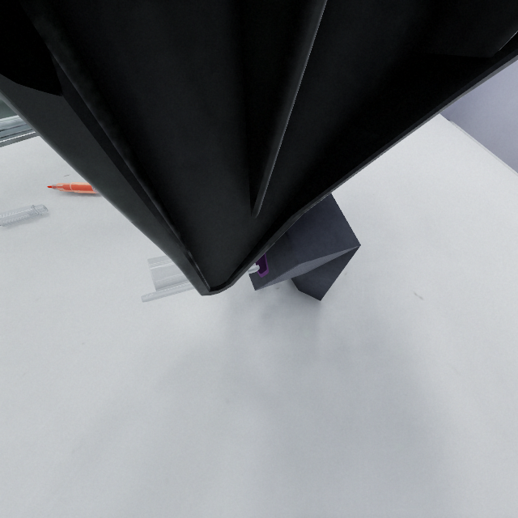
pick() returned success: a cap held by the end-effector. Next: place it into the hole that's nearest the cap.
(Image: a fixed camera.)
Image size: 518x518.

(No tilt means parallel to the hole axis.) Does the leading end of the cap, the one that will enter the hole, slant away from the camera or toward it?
toward
